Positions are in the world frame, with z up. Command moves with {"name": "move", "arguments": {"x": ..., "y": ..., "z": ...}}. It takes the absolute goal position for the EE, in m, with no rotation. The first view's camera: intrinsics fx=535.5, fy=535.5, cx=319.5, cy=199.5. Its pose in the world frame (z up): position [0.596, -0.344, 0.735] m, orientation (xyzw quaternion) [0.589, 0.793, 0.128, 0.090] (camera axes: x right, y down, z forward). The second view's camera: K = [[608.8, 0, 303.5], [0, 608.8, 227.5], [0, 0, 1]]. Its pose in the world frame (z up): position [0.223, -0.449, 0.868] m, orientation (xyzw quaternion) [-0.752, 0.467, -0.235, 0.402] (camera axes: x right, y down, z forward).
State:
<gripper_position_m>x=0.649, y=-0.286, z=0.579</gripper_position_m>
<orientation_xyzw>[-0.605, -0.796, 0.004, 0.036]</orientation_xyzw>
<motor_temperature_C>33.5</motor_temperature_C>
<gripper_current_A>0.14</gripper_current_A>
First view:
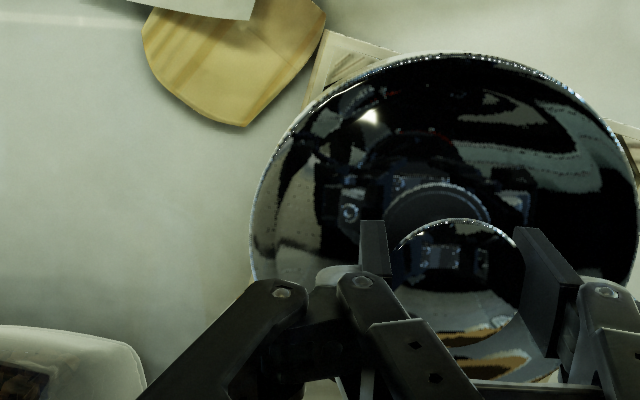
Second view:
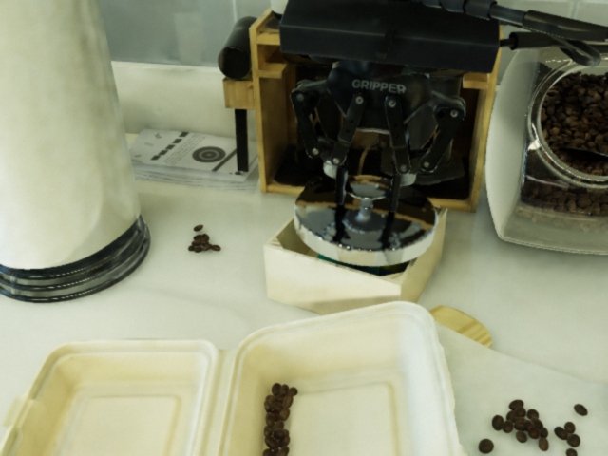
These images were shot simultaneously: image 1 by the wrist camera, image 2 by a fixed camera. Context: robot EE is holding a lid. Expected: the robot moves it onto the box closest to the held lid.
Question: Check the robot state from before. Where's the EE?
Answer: x=0.649, y=-0.286, z=0.579
